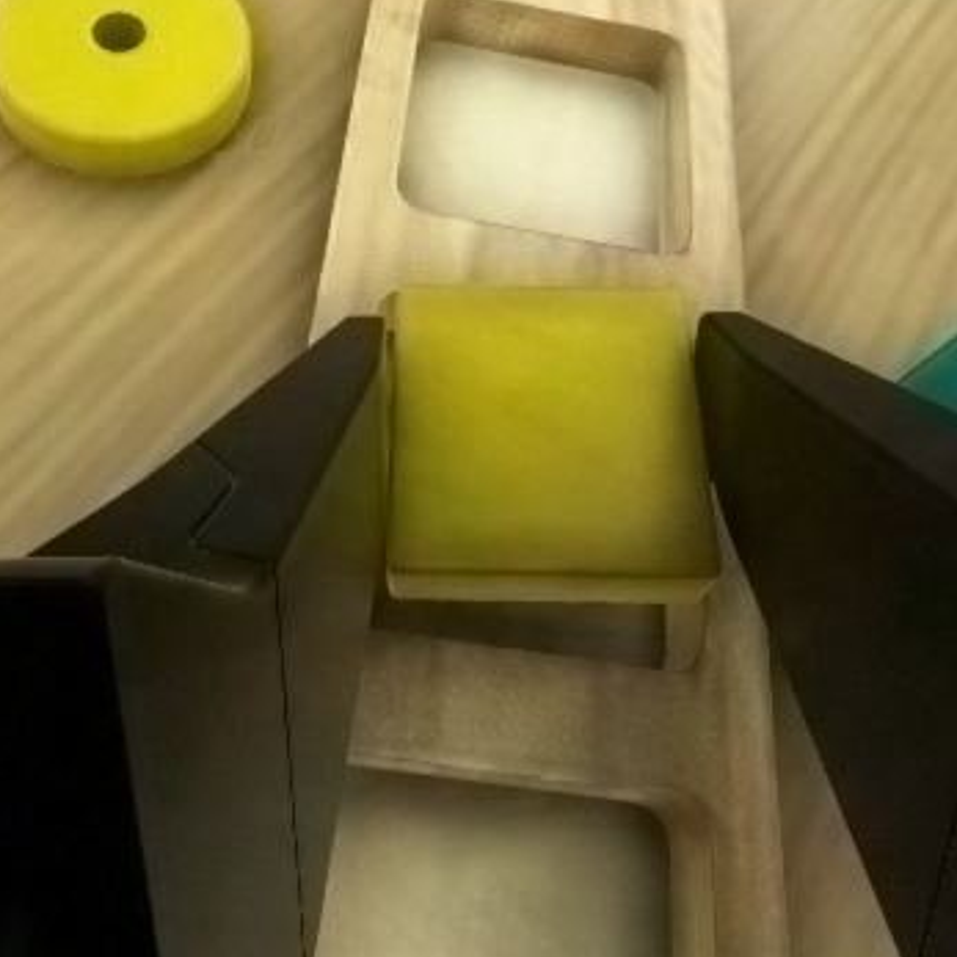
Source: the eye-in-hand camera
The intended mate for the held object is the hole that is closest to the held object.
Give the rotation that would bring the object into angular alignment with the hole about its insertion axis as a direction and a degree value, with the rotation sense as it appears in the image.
clockwise 5 deg
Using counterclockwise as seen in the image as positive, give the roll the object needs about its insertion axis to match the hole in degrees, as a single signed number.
-5
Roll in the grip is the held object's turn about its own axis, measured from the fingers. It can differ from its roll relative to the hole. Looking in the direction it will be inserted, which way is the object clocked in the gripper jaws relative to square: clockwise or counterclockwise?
Clockwise
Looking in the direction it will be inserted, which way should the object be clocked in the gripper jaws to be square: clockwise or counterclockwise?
Counterclockwise
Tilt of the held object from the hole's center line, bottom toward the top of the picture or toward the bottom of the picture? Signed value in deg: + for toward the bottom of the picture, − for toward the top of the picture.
2
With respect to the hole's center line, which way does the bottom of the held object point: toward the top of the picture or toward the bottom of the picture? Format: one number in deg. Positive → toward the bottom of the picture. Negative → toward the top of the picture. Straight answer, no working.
2
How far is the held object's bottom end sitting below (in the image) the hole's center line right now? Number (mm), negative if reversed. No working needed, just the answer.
0.0
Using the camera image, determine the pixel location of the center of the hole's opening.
[531, 465]
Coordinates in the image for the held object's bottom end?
[537, 455]
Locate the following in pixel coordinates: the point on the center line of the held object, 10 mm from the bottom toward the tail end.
[546, 419]
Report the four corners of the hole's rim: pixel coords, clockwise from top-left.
[380, 282], [696, 337], [707, 677], [328, 622]
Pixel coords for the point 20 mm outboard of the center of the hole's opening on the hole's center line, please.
[581, 397]
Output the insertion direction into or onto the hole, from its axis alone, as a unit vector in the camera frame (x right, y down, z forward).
[-0.16, 0.52, 0.84]
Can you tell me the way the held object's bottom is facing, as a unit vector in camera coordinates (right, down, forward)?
[-0.01, 0.55, 0.83]
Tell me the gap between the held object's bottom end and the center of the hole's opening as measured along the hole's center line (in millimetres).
3.1 mm
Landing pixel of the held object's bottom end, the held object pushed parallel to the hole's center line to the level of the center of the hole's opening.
[531, 465]
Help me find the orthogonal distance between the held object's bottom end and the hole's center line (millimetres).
0.0 mm
